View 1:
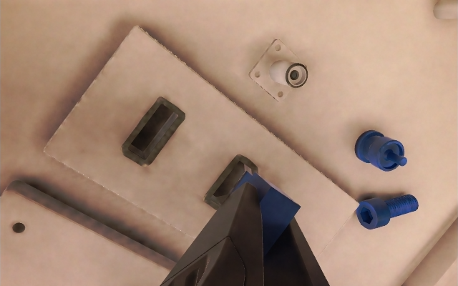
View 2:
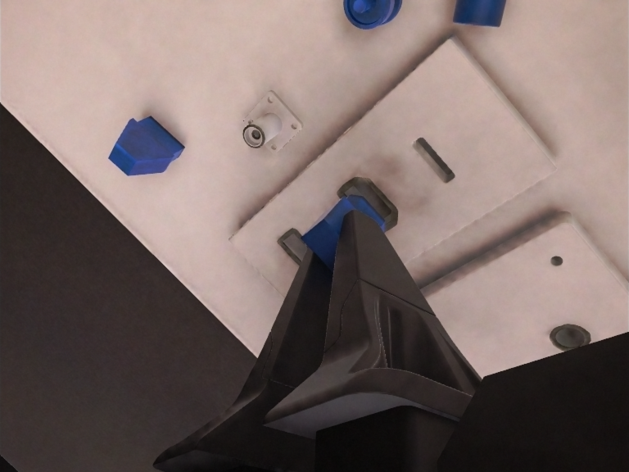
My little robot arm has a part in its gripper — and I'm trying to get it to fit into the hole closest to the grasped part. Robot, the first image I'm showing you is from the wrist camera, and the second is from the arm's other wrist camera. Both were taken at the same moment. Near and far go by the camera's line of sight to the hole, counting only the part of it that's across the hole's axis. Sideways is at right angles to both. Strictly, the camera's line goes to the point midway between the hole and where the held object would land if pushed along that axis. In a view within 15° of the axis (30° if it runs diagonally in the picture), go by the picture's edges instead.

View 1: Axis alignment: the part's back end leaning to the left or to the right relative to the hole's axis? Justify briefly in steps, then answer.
Leading end at [241, 196]
20 mm back along its center line: [259, 218]
If it were straight, that would be at [262, 223]
The difference has a component of 2.5 px to the left
At about 3.06 px/mm, that's 2.5 / 3.06 = 0.8 mm
Its back end leans asin(0.8 / 20) = 2° that way, so its leading end points to the right
=> Left
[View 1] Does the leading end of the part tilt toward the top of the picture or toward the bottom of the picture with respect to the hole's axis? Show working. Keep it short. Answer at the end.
Leading end at [241, 196]
20 mm back along its center line: [259, 218]
If it were straight, that would be at [262, 223]
The difference has a component of 5.1 px toward the top of the picture
At about 2.9 px/mm, that's 5.1 / 2.9 = 1.8 mm
Its back end leans asin(1.8 / 20) = 5° that way, so its leading end points toward the bottom of the picture
=> Down
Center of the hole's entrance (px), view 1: [234, 186]
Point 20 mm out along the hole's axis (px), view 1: [252, 209]
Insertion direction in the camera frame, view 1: [-0.28, -0.28, 0.92]
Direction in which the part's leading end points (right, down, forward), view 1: [-0.24, -0.19, 0.95]
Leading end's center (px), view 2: [365, 215]
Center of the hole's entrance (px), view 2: [370, 205]
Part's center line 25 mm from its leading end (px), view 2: [335, 253]
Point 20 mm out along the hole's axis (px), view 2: [353, 231]
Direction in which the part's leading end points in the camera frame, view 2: [0.44, -0.49, 0.75]
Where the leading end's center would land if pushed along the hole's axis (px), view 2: [372, 204]
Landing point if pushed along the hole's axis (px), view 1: [234, 187]
